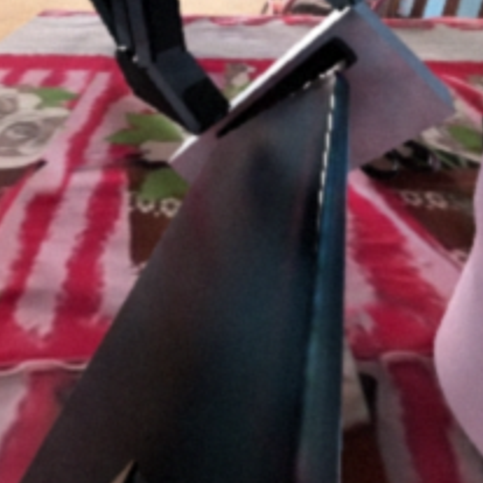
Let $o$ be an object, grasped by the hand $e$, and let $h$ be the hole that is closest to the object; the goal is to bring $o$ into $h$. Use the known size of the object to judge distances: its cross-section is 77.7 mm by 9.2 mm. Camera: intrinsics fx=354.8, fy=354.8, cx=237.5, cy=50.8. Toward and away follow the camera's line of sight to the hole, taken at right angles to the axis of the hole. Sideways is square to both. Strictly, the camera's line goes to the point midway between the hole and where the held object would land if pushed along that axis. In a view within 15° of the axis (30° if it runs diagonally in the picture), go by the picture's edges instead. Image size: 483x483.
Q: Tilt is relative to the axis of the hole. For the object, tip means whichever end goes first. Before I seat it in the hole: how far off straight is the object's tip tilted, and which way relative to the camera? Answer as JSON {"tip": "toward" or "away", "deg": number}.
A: {"tip": "away", "deg": 2}
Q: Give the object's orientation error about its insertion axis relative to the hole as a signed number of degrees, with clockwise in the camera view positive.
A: 7°
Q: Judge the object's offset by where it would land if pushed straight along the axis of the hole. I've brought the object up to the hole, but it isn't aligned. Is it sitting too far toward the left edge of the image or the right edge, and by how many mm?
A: The right edge, 1.8 mm
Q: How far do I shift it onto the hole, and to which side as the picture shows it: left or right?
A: 1.8 mm to the left
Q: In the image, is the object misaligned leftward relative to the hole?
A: No
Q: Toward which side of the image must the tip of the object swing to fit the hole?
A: Right
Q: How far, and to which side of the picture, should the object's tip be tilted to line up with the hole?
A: 4° to the right
